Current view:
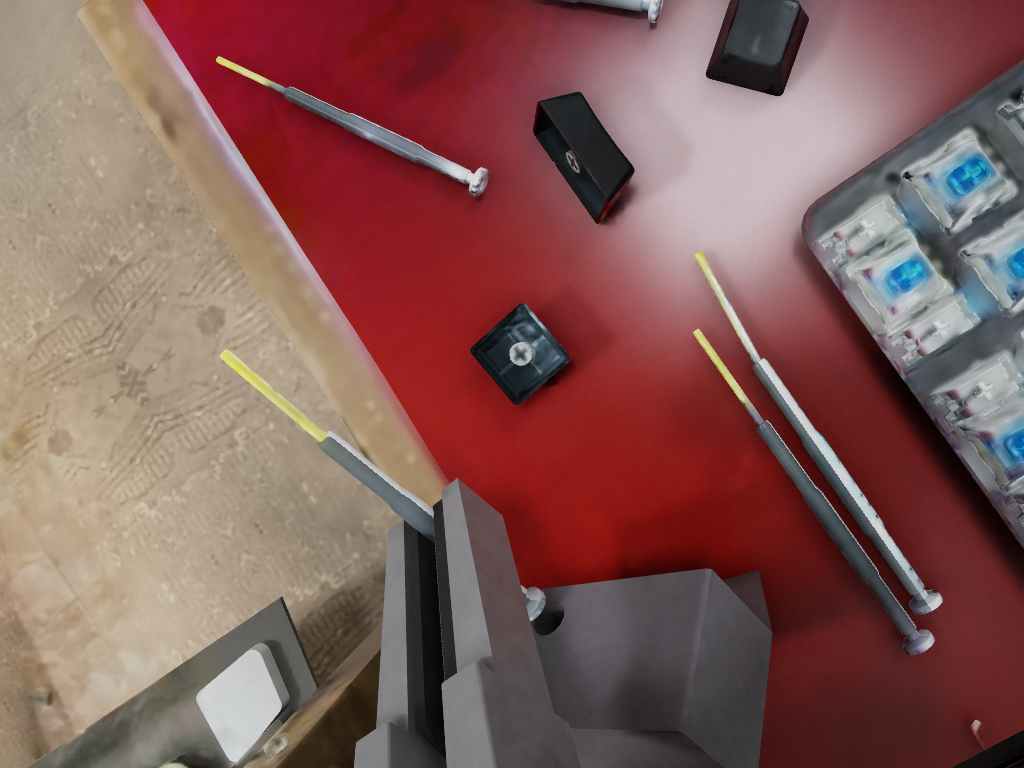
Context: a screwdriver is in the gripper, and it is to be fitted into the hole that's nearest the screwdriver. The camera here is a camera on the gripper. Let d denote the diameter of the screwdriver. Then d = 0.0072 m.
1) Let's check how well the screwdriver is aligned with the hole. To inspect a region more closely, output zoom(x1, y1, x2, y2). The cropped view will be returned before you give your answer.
zoom(500, 560, 600, 660)
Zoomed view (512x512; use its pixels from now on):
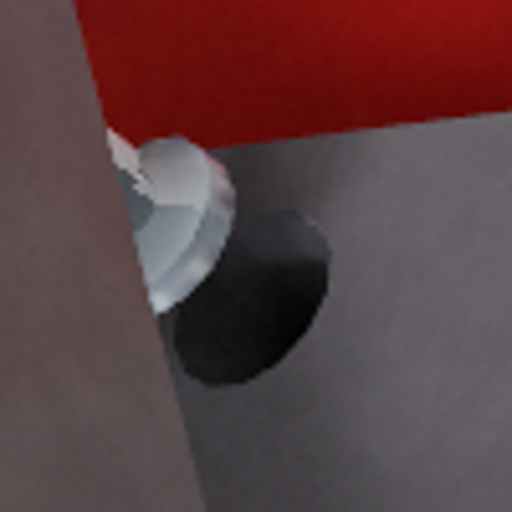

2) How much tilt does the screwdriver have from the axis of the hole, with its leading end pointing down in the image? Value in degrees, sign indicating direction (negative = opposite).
-1

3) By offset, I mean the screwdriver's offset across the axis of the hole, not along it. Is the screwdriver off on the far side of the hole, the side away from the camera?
Yes

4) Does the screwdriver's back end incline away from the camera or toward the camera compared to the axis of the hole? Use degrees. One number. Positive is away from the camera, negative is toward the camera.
0

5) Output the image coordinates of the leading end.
[171, 241]

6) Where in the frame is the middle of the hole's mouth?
[251, 297]

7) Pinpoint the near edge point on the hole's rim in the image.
[301, 339]

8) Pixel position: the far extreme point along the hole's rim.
[204, 256]

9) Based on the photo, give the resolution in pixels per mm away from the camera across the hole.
16.2

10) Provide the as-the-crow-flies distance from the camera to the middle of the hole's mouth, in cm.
17.0 cm

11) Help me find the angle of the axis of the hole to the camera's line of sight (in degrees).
51°

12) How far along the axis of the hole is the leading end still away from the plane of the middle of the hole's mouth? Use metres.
0.0027 m

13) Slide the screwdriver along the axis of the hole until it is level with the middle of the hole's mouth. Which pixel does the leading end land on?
[213, 277]
